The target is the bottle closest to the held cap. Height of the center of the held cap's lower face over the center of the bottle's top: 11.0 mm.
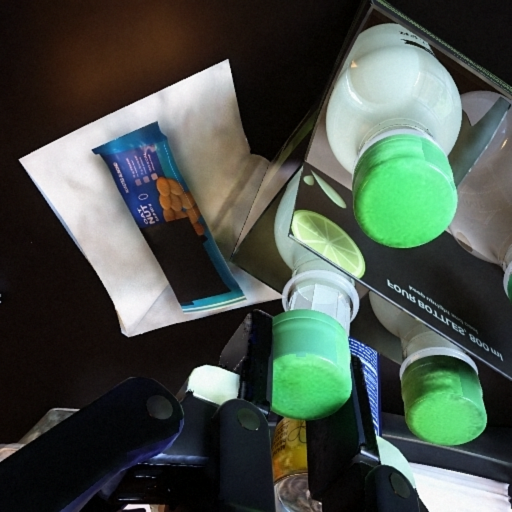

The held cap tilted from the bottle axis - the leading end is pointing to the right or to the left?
left
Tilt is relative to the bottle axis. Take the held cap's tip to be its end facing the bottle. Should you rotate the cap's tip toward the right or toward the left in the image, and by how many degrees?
Toward the right, 6.6°
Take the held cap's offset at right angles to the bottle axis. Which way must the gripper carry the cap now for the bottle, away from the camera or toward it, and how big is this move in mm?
Away from the camera, 6.0 mm.
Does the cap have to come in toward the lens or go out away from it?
out
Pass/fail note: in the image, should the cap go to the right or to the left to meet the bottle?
To the right
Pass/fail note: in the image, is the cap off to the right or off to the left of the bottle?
Off to the left
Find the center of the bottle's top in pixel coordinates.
(315, 336)
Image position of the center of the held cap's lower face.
(303, 344)
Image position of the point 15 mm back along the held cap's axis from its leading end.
(303, 383)
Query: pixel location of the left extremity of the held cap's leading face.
(258, 339)
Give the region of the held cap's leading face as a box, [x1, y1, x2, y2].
[258, 308, 348, 376]
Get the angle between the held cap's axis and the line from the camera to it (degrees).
42.3°
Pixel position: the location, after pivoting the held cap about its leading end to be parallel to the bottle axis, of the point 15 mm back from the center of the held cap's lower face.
(296, 382)
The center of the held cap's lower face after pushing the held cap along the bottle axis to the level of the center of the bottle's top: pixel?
(307, 319)
